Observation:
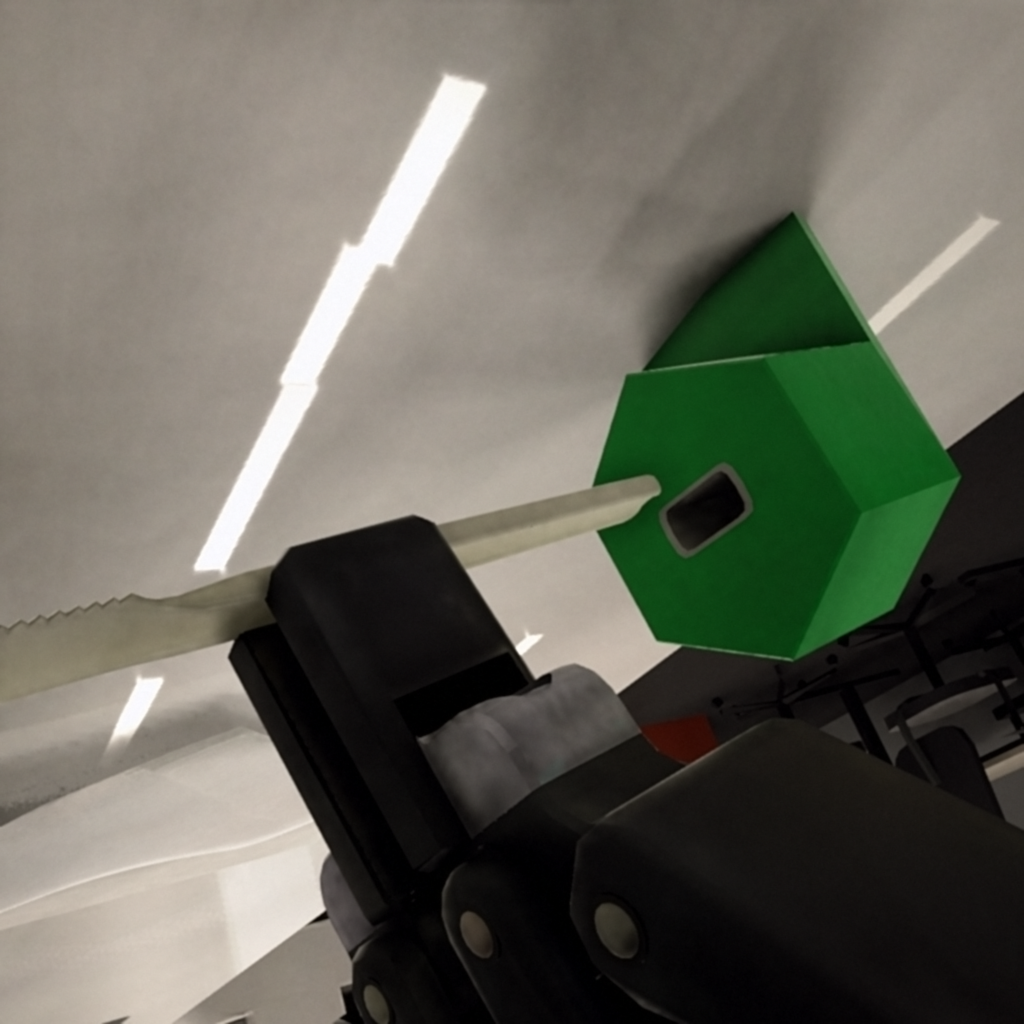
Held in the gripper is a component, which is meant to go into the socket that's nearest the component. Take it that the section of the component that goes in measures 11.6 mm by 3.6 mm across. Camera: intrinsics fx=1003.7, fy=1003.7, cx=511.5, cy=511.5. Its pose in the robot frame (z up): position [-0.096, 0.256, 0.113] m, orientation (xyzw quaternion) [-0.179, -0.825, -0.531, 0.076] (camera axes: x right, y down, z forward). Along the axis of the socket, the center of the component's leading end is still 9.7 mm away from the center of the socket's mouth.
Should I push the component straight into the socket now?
Not yet. Move the component 5.2 mm down in the image and 3.2 mm towards the camera. Then push it straight in.
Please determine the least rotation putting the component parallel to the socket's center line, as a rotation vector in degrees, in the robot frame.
[0, 1, 1]
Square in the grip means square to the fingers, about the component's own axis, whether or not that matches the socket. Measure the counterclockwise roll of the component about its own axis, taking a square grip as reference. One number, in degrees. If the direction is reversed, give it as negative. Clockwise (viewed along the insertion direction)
-5
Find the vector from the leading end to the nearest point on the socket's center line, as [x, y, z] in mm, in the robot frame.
[-1.7, 0.0, 5.9]
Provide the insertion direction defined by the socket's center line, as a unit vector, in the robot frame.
[-0.70, 0.68, -0.21]
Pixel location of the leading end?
[644, 496]
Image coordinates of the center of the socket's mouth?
[704, 511]
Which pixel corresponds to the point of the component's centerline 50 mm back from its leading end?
[405, 561]
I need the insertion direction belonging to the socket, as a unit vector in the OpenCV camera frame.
[0.73, -0.19, 0.66]
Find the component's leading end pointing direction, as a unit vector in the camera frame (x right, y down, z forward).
[0.71, -0.18, 0.68]
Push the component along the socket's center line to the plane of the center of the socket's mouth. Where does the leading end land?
[681, 486]
